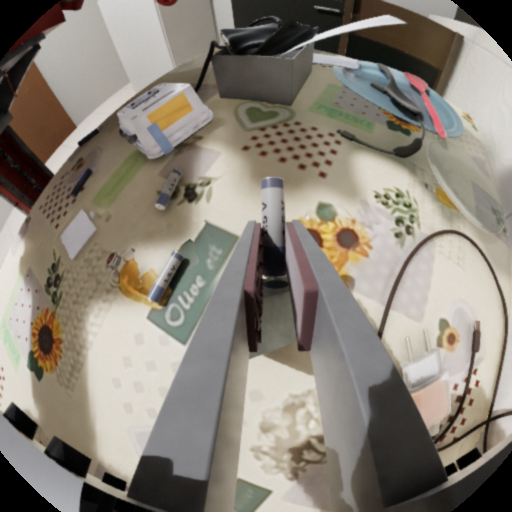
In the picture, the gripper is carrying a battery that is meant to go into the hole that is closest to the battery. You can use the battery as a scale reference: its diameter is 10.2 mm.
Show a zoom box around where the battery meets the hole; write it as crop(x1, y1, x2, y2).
crop(240, 190, 350, 300)
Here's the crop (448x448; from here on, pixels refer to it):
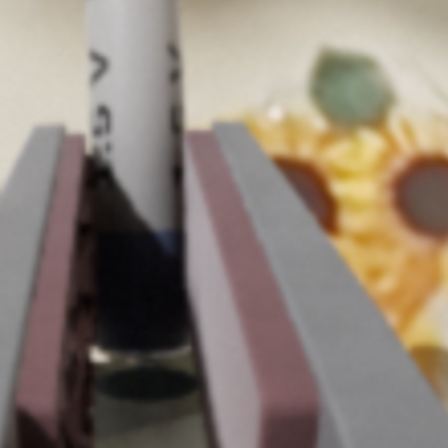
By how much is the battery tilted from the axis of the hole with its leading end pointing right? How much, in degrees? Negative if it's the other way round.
+1
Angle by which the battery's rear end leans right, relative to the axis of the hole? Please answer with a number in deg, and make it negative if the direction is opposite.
-1
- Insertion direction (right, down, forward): [0.03, 0.98, 0.19]
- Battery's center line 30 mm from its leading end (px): (135, 83)
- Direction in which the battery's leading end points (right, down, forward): [0.03, 1.00, 0.05]
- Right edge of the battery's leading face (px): (192, 361)
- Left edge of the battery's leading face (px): (97, 363)
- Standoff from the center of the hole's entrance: 1.2 mm
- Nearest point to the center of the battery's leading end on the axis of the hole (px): (146, 372)
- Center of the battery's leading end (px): (144, 362)
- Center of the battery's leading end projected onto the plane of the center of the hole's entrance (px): (144, 373)
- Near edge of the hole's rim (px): (147, 401)
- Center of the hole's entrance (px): (147, 383)
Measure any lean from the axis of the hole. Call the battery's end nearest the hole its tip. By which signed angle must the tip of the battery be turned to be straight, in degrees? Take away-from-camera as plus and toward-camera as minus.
+8°
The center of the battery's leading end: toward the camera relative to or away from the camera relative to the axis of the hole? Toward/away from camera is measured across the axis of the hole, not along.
Away
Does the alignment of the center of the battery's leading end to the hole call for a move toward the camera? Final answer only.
Yes
